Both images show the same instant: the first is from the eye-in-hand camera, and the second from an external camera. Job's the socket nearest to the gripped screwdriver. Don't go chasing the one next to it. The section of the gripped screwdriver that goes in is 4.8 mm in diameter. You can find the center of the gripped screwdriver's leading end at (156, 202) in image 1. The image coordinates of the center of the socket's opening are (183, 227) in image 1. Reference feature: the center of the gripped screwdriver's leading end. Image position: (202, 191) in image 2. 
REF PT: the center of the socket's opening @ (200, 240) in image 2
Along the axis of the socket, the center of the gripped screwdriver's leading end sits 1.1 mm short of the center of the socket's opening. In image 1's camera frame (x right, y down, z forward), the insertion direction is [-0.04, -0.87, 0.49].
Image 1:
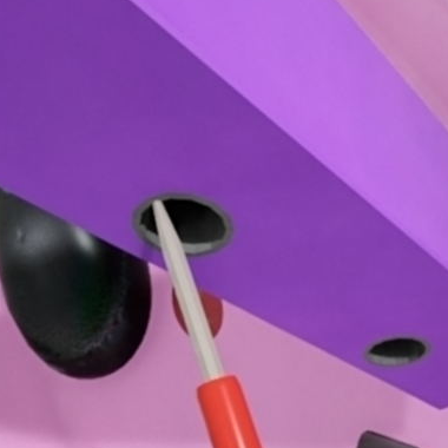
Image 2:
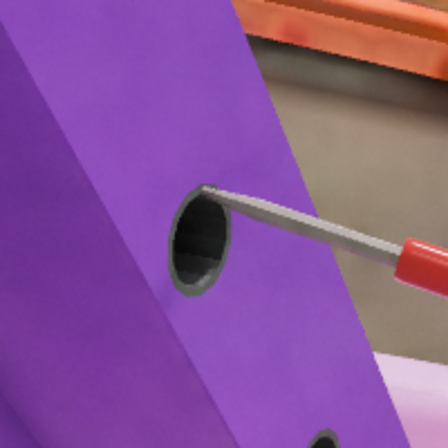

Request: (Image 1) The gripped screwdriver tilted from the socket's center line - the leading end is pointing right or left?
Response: left
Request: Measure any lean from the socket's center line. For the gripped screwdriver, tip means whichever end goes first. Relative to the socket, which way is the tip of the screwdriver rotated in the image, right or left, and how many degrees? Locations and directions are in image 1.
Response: Left, 21 degrees
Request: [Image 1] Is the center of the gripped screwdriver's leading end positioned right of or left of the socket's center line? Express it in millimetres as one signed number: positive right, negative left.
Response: -3
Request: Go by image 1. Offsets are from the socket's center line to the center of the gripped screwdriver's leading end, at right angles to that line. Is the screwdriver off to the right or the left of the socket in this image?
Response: The left
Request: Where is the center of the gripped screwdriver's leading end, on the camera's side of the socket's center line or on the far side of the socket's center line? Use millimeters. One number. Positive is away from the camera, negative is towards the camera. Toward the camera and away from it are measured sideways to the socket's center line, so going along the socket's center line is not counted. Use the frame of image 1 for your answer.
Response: -5
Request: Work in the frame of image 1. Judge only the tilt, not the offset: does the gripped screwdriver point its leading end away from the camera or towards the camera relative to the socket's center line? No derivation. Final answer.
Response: towards
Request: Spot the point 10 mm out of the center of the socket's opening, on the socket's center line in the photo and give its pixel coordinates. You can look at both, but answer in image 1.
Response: (178, 296)
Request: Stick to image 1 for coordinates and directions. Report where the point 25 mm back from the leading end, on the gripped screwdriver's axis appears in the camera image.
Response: (225, 410)
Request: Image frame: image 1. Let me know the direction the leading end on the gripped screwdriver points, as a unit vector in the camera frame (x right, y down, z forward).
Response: [-0.34, -0.91, 0.25]
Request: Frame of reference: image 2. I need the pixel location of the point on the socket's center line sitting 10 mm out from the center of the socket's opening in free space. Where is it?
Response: (280, 255)
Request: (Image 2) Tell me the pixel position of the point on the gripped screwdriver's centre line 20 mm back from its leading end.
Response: (382, 251)
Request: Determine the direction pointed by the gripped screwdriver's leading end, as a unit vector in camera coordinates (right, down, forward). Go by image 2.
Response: [-0.94, -0.31, 0.10]
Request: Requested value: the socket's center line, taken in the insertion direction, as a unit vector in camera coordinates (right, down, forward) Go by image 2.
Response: [-0.89, -0.13, 0.43]
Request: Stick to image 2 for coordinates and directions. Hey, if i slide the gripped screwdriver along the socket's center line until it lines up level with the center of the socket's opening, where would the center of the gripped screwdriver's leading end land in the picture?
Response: (193, 189)
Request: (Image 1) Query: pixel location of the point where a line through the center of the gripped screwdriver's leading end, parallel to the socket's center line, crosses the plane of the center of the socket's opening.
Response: (157, 195)
